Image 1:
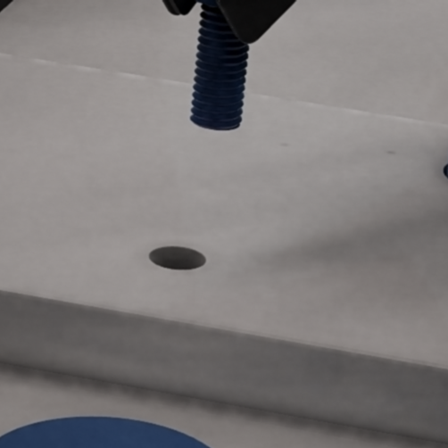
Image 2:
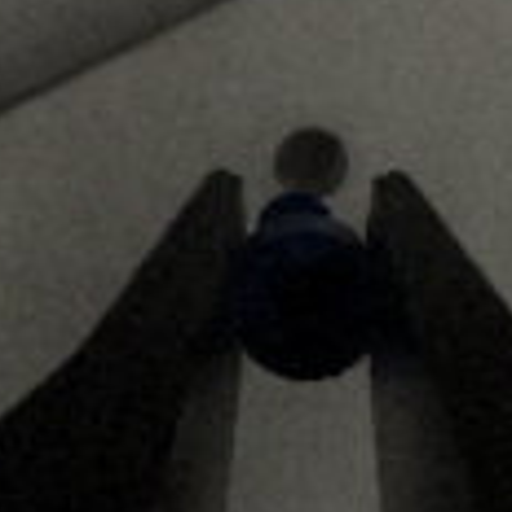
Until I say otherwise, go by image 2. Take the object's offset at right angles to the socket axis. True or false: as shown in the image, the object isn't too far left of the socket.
False
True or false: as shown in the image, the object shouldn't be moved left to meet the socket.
True
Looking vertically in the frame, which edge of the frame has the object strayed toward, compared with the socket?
The bottom edge
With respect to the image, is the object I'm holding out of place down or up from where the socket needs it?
down
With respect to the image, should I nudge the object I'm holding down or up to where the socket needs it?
up
